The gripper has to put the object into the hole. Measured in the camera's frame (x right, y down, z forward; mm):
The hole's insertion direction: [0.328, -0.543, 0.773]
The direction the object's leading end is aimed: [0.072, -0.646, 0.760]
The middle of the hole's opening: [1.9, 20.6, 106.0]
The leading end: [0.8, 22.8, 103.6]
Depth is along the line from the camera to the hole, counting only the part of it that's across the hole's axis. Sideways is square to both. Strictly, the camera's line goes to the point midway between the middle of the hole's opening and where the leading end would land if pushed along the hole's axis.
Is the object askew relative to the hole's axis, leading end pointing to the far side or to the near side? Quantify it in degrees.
Near side, 1°
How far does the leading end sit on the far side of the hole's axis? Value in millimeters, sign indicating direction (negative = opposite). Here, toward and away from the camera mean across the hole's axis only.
0.4
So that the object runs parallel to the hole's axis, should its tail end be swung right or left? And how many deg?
Left, 16°
